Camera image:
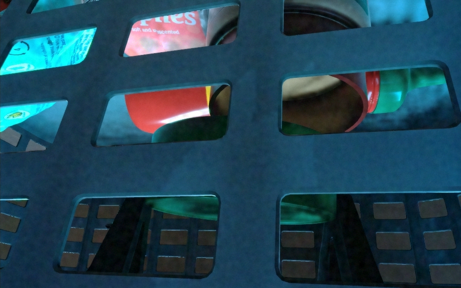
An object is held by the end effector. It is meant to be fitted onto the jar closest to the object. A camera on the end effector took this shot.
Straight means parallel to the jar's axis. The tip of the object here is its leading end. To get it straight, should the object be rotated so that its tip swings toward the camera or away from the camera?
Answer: Away from the camera

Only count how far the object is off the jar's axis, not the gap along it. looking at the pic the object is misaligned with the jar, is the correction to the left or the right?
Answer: to the right

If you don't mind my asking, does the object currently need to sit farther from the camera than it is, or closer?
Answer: closer

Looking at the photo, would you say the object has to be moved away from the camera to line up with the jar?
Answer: No
